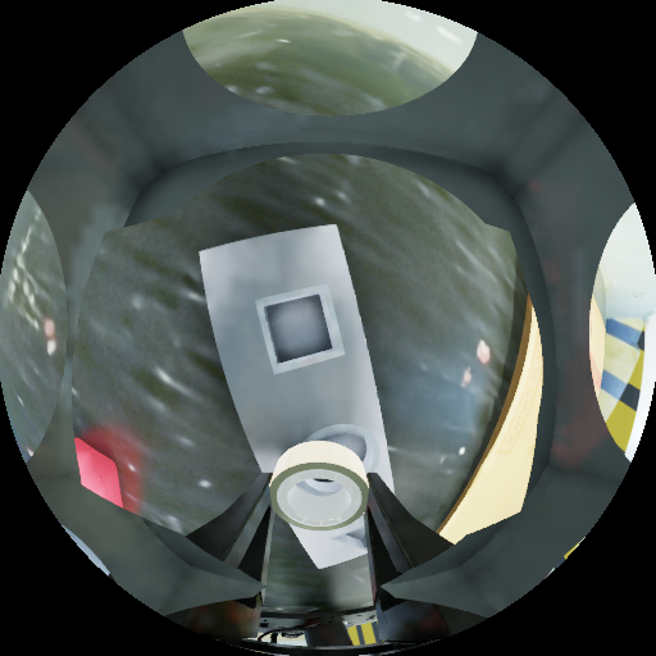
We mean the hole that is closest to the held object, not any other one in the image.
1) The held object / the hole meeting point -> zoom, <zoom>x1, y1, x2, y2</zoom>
<zoom>180, 350, 410, 580</zoom>
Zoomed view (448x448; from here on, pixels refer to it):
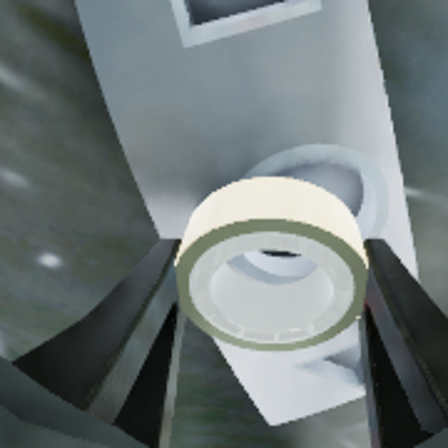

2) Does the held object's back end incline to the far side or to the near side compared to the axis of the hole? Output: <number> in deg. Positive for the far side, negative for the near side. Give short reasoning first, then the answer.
Leading end at (272, 248)
10 mm back along its center line: (272, 273)
If it were straight, that would be at (282, 273)
The difference has a component of 2.5 px to the near side
At about 3.18 px/mm, that's 2.5 / 3.18 = 0.8 mm
Its back end leans asin(0.8 / 10) = 5° that way, so its leading end points to the far side
=> -5

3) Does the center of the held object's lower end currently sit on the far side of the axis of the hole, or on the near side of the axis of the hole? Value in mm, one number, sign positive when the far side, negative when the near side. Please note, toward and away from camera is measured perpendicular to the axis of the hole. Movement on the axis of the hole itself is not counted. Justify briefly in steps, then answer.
Leading end at (272, 248), hole at (308, 222)
Gap along the axis ≈ 18.8 mm
Pushed straight in, it lands at (258, 210)
Its miss has a component of 30.0 px to the near side
Scale that way ≈ 2.76 px/mm
Offset = 30.0 / 2.76 = 10.9 mm
=> -10.9

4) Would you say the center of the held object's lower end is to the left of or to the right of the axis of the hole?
Left

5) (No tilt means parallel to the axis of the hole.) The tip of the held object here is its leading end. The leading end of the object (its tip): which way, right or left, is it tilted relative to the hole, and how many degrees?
Right, 13°

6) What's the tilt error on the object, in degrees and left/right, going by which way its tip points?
13° right
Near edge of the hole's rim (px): (284, 165)
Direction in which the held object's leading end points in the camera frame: [-0.01, 0.01, 1.00]
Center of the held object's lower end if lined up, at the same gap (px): (329, 258)
